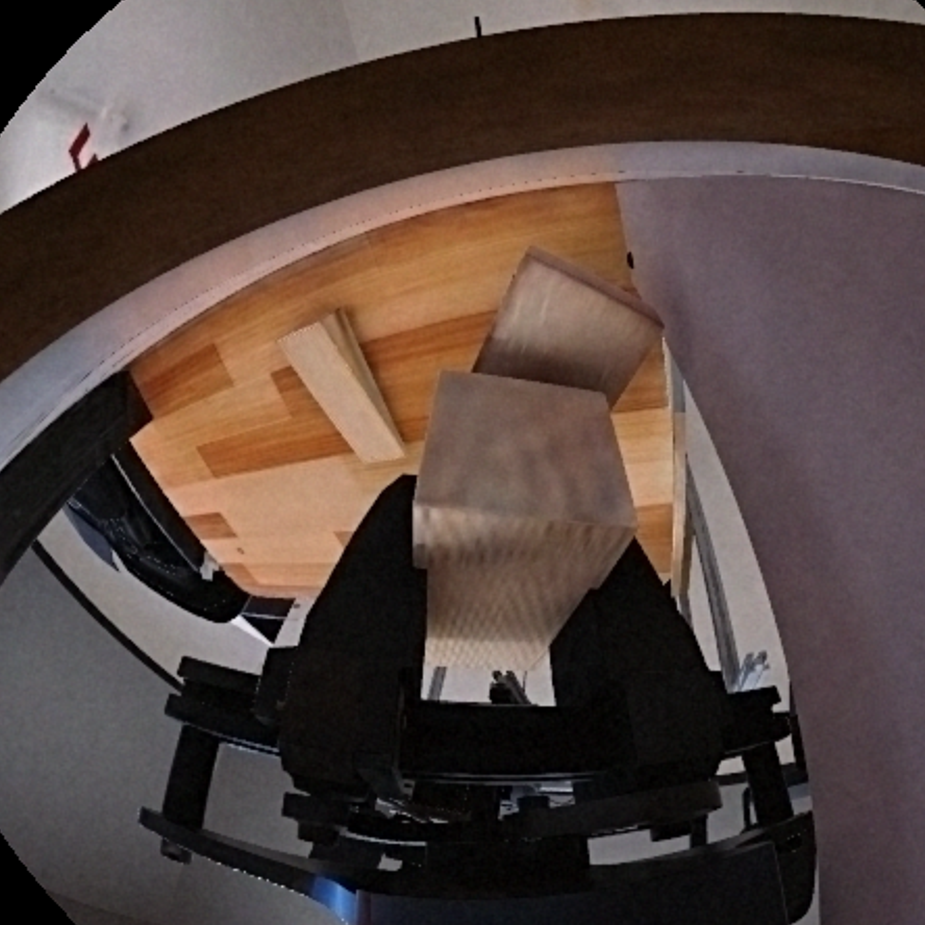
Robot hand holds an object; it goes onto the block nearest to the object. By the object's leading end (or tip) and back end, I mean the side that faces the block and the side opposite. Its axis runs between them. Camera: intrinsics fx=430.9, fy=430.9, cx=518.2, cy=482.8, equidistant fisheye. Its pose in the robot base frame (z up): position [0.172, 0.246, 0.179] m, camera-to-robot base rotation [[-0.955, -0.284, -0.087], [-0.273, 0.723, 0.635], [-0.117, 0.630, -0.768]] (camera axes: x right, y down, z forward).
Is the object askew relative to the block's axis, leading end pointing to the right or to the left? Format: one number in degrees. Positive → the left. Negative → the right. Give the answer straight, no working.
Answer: 10
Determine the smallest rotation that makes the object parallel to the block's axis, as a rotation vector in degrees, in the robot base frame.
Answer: [6, 10, 0]
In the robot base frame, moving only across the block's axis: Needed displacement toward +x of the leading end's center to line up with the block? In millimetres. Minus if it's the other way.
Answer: 1.0
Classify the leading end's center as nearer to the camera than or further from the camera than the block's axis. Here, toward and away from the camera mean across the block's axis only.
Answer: further
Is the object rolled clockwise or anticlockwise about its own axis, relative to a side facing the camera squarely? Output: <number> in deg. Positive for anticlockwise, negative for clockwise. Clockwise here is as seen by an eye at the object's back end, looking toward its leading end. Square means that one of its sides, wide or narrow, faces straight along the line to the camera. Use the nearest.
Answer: -8
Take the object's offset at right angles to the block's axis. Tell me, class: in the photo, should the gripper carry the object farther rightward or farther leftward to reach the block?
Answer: It should carry it farther leftward.
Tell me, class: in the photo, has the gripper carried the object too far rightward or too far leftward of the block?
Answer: It has carried it too far rightward.
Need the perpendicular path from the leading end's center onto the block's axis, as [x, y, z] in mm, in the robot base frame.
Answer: [1.0, -1.6, 0.0]
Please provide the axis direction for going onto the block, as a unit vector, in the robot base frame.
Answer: [0.00, 0.00, -1.00]
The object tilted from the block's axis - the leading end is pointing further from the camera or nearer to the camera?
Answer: nearer
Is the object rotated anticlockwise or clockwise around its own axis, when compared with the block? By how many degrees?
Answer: 13° anticlockwise
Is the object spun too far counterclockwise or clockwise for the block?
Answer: Counterclockwise
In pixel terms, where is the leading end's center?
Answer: [497, 495]
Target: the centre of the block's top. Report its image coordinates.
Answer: [499, 468]
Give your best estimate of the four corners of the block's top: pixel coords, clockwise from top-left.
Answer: [522, 252], [667, 327], [488, 591], [397, 557]
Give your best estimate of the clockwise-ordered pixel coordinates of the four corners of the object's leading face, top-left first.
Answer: [439, 366], [605, 390], [532, 571], [428, 562]
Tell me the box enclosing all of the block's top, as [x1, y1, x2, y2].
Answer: [397, 252, 667, 591]
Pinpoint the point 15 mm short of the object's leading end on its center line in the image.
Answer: [496, 553]
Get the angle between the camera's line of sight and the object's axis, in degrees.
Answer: 50
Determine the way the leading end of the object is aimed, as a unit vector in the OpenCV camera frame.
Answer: [-0.02, -0.74, 0.67]
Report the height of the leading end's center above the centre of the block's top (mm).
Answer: 7.1
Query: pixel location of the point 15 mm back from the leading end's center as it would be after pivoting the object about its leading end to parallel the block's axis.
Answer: [485, 546]
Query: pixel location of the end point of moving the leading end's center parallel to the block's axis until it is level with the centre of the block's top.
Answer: [502, 474]
